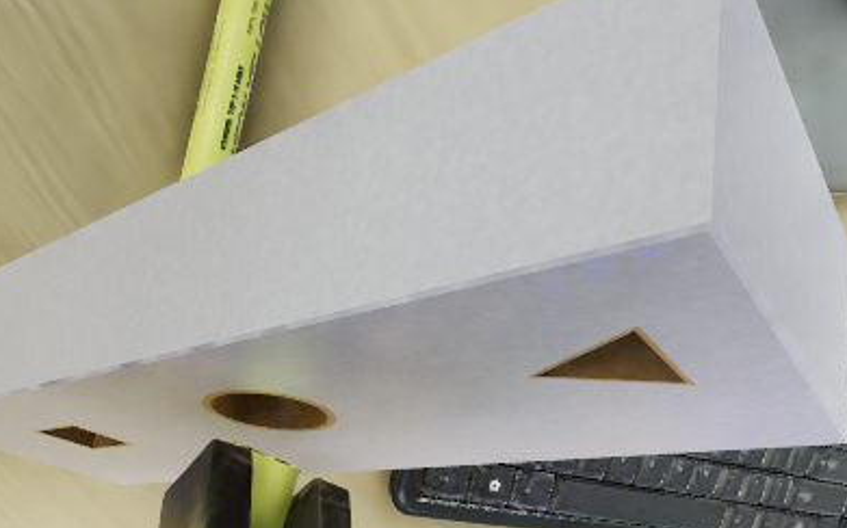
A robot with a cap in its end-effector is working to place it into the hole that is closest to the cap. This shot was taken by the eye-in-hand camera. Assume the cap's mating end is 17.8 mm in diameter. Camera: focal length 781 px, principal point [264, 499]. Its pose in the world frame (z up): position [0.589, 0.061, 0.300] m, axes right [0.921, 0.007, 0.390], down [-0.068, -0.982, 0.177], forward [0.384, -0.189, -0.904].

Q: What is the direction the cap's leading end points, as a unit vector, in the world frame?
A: [0.37, 0.93, 0.07]
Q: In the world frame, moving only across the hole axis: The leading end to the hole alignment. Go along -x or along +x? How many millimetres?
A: 1.8 mm -x
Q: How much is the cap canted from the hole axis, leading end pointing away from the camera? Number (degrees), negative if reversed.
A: -15
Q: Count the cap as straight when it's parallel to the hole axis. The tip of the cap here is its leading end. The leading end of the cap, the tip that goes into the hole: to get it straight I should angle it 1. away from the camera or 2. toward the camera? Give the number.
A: 1
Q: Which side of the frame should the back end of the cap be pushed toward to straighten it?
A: Right
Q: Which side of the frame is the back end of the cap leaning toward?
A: Left
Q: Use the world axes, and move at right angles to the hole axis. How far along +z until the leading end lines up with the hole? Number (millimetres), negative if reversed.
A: +3.6
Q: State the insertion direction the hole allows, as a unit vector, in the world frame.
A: [0.25, 0.93, -0.27]
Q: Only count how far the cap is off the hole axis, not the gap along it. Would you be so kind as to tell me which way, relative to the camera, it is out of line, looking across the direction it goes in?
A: Away from the camera
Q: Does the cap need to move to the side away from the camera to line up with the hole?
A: No
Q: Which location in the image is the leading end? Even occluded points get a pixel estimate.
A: [265, 454]
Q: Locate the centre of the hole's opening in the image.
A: [269, 412]
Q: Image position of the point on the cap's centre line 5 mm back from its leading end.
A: [255, 479]
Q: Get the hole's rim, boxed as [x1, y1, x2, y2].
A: [210, 393, 328, 429]
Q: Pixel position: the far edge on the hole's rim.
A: [267, 427]
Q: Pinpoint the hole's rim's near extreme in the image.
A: [271, 394]
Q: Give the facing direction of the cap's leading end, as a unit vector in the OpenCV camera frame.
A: [0.37, -0.92, -0.10]
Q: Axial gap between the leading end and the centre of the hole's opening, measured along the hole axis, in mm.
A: 7.0 mm
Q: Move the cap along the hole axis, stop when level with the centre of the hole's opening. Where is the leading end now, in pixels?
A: [270, 418]
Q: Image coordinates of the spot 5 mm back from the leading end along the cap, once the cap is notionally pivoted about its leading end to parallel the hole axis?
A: [261, 480]
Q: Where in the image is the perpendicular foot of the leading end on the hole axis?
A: [264, 449]
